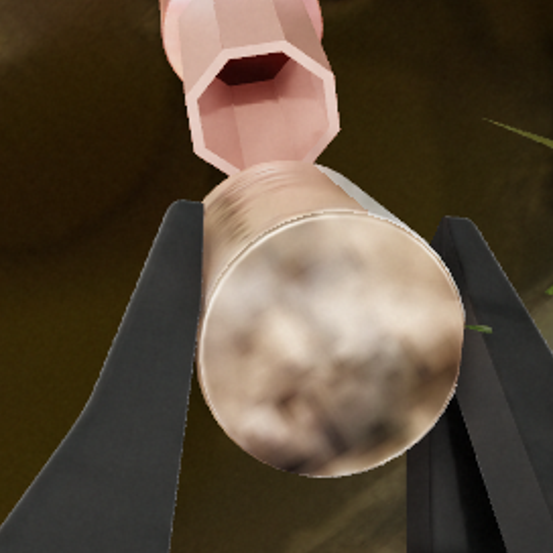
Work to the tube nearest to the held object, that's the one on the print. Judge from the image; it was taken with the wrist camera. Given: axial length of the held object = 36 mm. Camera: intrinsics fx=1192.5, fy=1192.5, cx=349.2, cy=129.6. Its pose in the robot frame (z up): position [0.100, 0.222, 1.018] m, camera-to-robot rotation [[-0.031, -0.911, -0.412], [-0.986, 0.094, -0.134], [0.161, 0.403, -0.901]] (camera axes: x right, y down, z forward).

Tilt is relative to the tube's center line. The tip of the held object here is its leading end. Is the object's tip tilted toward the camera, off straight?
No.

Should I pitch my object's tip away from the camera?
No.

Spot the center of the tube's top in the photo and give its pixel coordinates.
(263, 113)

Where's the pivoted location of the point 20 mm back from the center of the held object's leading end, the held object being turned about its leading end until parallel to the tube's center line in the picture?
(305, 357)

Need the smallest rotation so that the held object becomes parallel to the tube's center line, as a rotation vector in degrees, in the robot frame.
[-2, -18, 0]

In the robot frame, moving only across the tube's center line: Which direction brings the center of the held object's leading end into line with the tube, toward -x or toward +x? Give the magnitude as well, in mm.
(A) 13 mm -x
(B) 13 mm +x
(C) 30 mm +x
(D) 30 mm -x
B

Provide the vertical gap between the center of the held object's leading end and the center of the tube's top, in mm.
16

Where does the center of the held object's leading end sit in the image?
(284, 264)

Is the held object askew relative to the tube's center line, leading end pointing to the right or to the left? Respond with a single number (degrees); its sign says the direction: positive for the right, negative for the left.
-5

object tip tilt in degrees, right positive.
-5

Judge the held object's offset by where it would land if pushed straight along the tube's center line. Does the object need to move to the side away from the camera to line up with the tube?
No

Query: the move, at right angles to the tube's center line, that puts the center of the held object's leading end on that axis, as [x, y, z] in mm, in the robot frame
[13.3, 0.2, 0.0]

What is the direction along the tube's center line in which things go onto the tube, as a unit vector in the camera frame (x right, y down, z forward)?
[-0.16, -0.40, 0.90]

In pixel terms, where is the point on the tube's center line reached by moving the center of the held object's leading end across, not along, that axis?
(276, 167)

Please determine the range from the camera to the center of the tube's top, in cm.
15.6 cm

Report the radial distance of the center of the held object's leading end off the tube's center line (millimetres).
13
